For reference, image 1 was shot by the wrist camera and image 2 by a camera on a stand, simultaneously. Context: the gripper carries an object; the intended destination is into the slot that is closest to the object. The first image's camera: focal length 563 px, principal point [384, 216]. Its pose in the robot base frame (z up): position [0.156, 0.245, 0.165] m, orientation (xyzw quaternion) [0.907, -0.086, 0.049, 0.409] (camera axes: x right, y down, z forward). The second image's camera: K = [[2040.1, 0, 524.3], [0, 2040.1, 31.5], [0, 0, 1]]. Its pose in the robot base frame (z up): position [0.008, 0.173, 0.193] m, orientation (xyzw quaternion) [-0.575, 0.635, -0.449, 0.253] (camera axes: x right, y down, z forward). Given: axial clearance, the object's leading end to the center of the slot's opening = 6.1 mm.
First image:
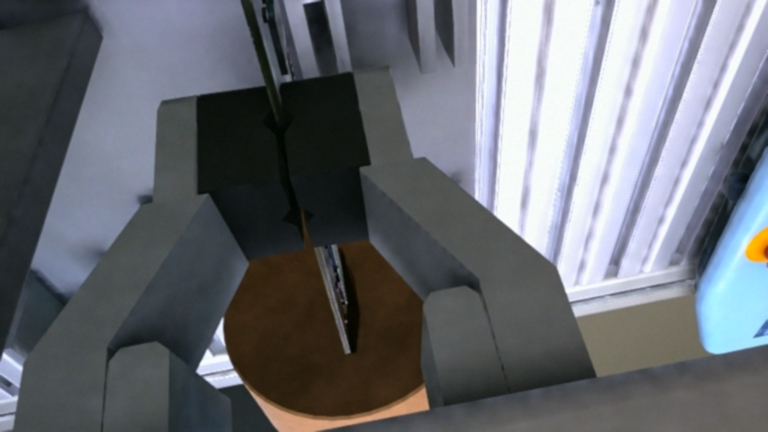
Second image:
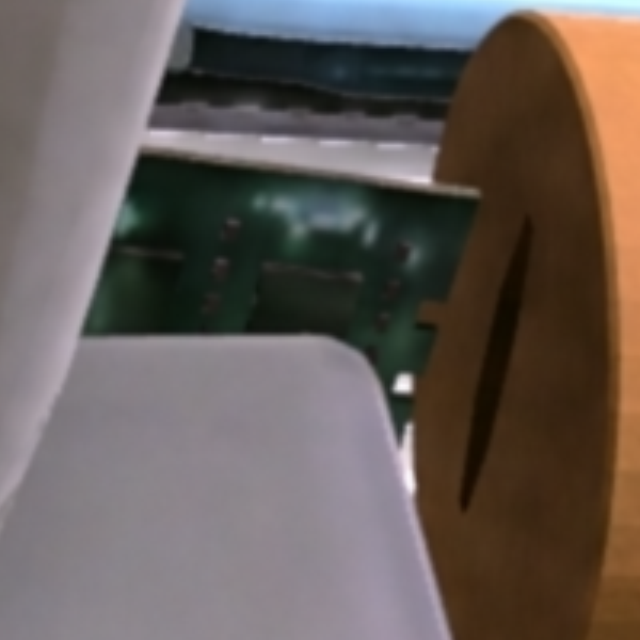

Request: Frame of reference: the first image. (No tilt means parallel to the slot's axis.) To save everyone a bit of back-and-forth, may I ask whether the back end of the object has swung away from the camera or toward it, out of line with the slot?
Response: Toward

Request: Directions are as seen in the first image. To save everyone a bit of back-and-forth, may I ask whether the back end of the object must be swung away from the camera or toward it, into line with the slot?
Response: Away

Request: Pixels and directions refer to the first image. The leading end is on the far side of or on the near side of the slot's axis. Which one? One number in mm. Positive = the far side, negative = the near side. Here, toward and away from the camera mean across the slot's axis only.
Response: -4

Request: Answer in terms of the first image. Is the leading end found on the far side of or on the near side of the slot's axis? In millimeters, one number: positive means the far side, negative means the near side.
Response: -4

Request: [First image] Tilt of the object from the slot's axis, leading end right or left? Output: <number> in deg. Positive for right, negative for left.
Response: -1

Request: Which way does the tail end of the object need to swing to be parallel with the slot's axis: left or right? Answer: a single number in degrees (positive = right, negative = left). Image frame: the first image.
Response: -1
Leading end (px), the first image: [340, 297]
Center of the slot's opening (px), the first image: [344, 296]
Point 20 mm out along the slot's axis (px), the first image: [329, 249]
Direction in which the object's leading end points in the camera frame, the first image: [0.07, 0.60, 0.80]
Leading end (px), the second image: [436, 332]
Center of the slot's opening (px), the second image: [494, 369]
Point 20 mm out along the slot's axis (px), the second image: [268, 365]
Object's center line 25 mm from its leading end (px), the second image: [146, 300]
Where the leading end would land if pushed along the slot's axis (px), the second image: [504, 333]
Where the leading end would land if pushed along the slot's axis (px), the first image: [344, 311]
